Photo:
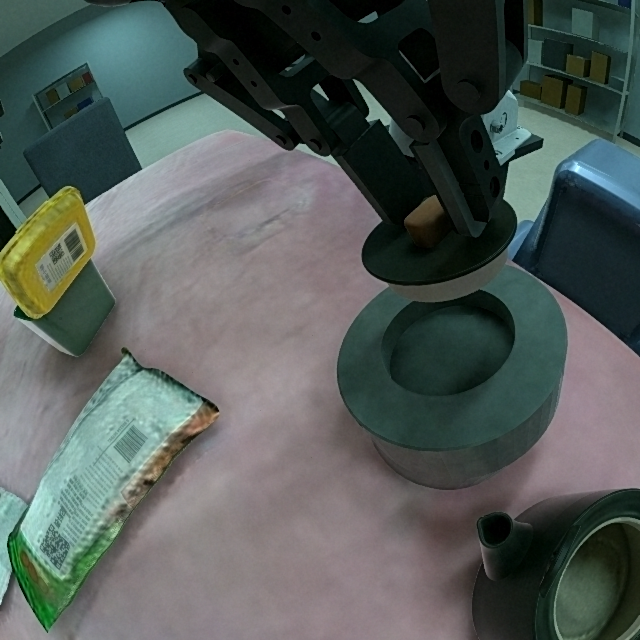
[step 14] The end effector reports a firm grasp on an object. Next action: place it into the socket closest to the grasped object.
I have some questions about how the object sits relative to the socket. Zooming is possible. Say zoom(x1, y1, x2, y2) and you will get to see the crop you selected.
zoom(290, 130, 640, 480)
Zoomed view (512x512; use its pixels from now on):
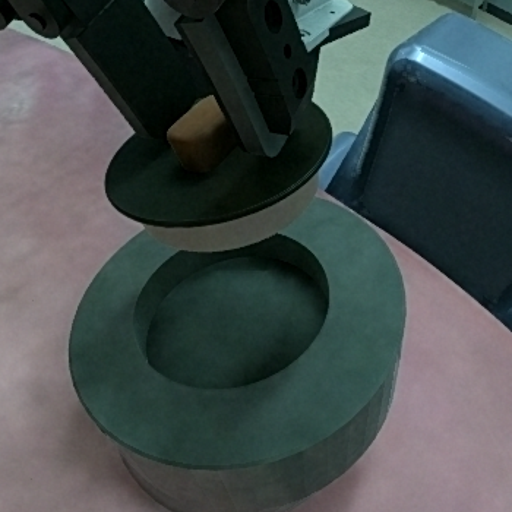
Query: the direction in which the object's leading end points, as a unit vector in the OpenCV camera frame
[0.46, 0.68, 0.57]
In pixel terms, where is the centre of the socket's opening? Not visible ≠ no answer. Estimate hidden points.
(228, 299)
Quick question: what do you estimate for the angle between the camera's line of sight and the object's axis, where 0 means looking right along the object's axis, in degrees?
55.8°
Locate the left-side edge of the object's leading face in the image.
(140, 216)
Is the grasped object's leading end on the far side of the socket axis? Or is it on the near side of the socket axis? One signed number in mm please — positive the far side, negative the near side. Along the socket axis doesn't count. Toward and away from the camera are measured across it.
8
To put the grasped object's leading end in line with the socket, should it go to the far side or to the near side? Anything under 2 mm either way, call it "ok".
near side
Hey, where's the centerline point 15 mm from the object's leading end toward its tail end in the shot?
(211, 139)
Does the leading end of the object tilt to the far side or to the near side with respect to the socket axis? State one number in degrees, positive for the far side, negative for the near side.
-0.7
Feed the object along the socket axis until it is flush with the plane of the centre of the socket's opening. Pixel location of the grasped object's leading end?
(251, 271)
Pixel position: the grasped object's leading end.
(227, 187)
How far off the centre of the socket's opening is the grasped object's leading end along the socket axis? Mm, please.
32 mm
